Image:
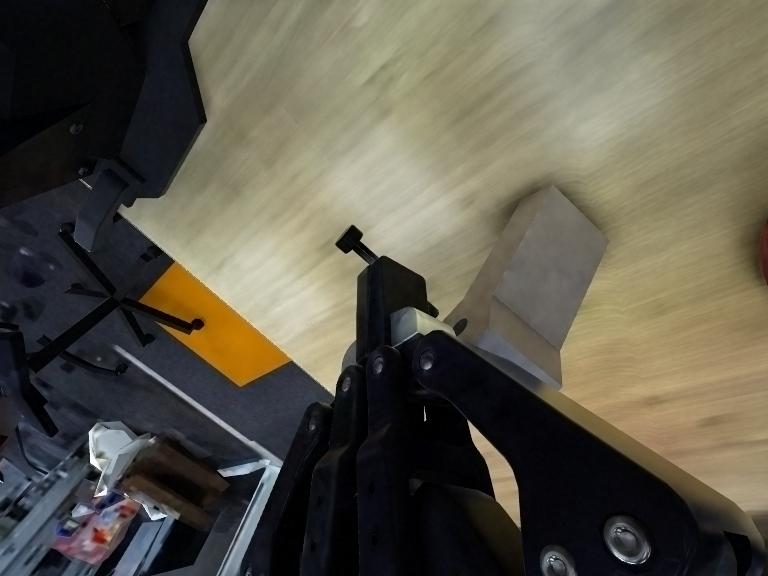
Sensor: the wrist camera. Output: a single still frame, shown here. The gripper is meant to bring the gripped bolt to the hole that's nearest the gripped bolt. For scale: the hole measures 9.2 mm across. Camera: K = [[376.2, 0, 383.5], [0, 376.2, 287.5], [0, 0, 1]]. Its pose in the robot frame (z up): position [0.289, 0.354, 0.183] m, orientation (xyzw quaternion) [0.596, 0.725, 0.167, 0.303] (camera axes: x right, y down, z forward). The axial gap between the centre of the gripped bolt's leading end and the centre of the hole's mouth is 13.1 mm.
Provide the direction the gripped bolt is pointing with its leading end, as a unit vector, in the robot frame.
[0.57, 0.82, 0.00]
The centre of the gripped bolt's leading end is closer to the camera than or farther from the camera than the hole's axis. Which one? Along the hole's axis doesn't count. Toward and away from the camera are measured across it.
Closer
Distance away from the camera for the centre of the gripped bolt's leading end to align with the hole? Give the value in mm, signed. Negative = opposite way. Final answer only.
+4.8
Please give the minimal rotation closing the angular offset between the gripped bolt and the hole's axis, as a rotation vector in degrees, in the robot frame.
[0, 0, 3]
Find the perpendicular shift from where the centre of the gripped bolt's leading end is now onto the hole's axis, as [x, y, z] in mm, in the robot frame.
[1.2, -0.7, -5.0]
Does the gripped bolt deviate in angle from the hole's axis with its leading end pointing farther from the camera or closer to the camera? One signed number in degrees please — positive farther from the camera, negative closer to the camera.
+2
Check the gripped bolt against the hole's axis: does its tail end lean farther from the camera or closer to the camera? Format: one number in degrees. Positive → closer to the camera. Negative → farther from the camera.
+2
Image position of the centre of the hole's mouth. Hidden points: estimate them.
(459, 327)
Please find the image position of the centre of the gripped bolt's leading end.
(436, 315)
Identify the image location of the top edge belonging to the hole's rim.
(466, 318)
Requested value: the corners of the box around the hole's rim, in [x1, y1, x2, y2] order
[451, 318, 467, 337]
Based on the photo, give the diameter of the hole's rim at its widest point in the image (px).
23
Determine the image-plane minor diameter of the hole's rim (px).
10
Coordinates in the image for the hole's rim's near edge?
(463, 330)
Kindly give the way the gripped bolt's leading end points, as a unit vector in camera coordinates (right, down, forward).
[0.73, 0.63, 0.26]
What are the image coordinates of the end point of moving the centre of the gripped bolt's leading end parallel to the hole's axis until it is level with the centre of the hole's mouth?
(460, 334)
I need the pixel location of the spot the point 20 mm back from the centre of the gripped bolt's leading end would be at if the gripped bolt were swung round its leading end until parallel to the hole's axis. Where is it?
(396, 284)
